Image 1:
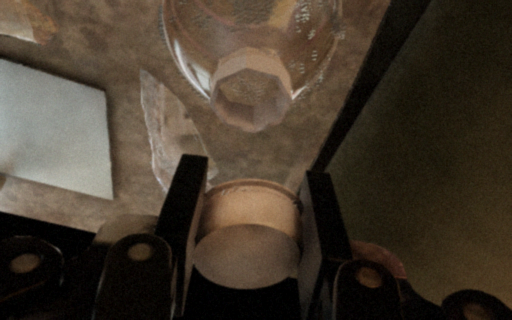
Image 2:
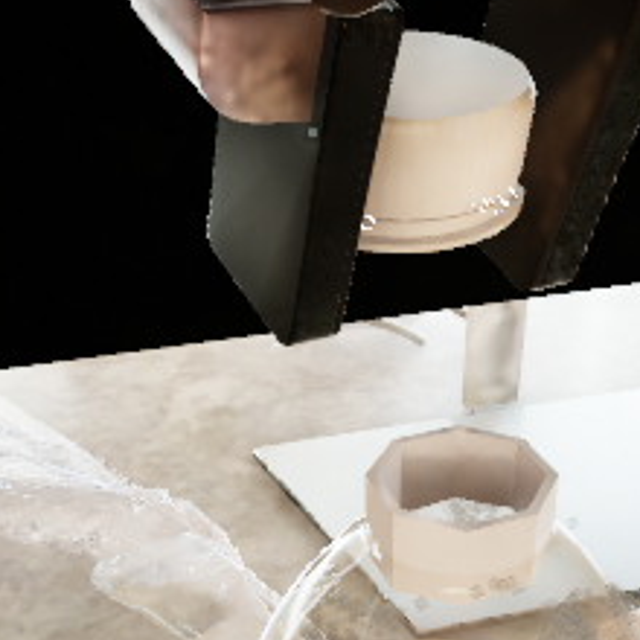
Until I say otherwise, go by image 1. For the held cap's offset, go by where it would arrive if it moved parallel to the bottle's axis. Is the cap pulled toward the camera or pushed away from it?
pushed
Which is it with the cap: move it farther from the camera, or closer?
Move it closer to the camera, 13.7 mm.
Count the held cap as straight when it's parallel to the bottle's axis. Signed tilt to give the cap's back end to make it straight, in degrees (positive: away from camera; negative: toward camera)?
+5.4°
